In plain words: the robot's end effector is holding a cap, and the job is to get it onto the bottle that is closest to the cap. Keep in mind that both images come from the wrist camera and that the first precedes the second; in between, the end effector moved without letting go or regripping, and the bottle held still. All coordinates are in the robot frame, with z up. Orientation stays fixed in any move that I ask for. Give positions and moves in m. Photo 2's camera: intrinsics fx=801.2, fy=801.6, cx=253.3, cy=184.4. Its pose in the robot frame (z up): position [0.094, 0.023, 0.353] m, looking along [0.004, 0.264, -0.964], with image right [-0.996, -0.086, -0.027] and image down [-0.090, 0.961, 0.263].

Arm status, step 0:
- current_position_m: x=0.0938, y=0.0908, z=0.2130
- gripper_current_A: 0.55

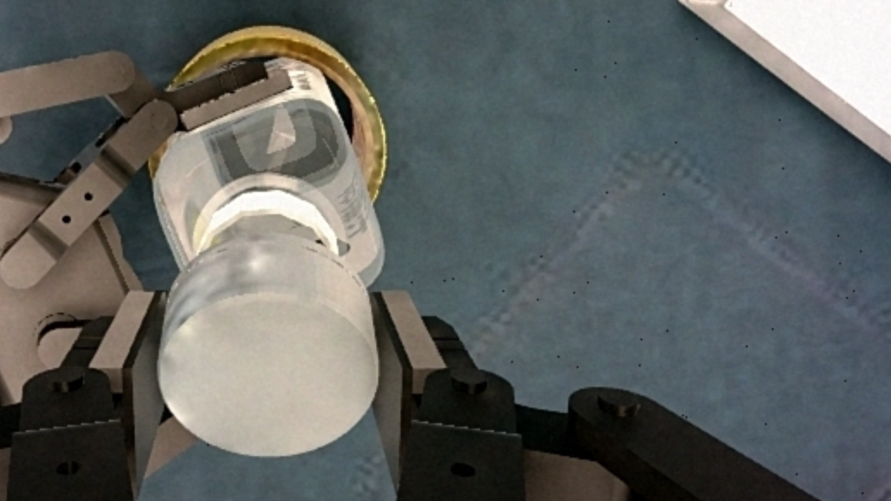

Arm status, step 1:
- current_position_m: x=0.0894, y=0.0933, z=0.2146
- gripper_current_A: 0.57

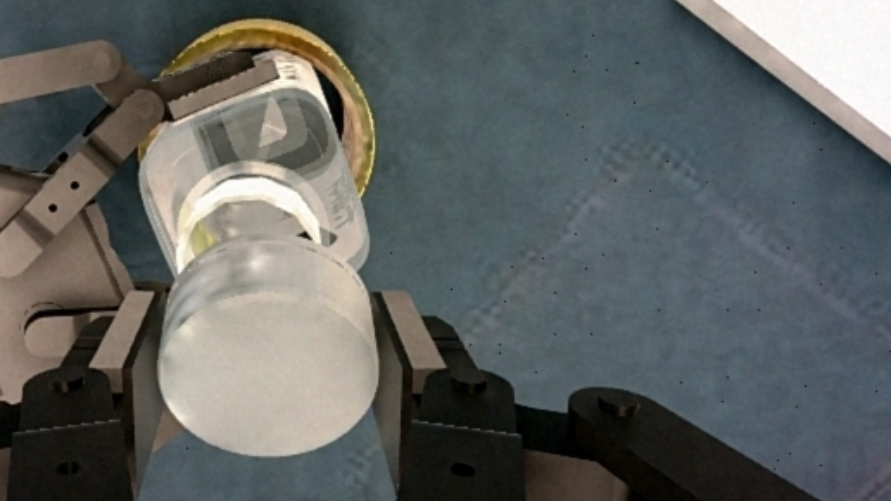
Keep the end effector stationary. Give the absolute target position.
x=0.0894, y=0.0933, z=0.2146

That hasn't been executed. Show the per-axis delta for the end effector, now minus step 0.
x=-0.0044, y=0.0025, z=0.0016
